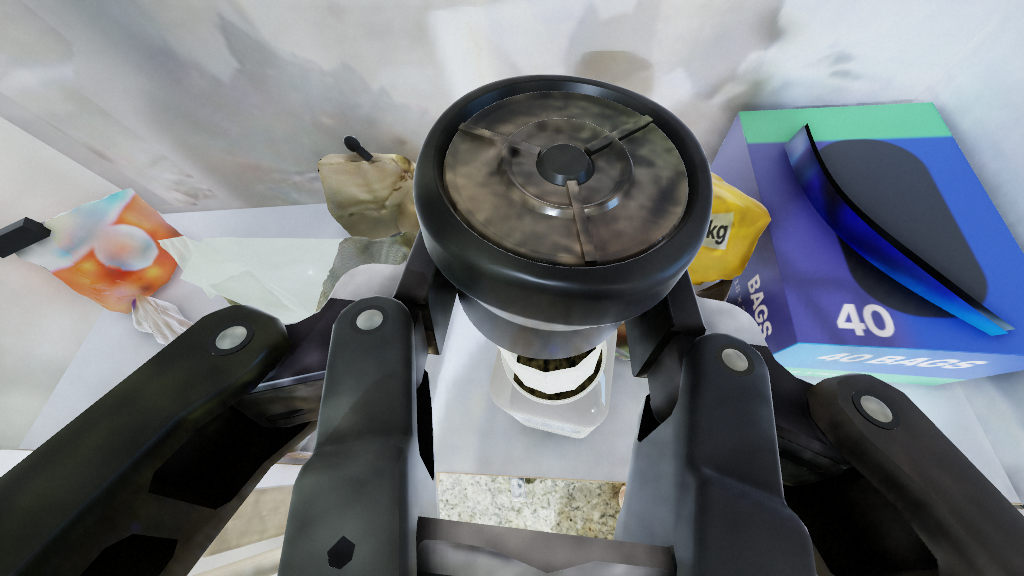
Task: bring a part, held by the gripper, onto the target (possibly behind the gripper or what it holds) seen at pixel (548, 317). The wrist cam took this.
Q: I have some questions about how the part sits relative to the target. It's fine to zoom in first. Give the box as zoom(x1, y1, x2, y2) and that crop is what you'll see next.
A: zoom(360, 160, 700, 500)
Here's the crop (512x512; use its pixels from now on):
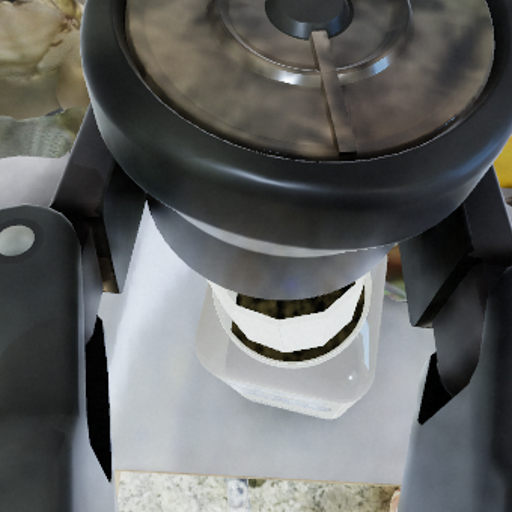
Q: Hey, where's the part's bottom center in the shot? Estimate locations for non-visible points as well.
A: (276, 173)
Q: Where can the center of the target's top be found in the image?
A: (284, 237)
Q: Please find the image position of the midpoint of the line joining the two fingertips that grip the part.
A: (281, 93)
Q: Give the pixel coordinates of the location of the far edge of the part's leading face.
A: (264, 73)
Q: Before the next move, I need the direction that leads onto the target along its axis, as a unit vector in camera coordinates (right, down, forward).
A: [0.14, 0.44, 0.89]
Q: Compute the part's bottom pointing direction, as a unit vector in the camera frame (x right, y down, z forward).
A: [-0.02, 0.48, 0.88]
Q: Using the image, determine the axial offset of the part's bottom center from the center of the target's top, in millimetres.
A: 33
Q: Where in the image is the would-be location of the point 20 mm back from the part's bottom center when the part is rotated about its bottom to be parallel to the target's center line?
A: (269, 107)
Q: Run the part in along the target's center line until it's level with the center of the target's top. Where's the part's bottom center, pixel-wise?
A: (284, 239)
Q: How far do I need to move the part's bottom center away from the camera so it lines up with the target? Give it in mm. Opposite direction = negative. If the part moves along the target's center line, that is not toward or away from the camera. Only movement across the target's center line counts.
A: 0
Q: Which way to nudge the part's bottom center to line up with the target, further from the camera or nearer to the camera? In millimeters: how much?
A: 0 mm
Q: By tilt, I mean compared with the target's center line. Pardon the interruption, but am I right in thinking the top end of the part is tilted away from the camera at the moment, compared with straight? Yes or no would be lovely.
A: Yes
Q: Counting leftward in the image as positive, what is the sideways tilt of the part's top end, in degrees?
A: -9°
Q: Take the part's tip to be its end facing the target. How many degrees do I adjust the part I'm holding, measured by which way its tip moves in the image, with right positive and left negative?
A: 9°
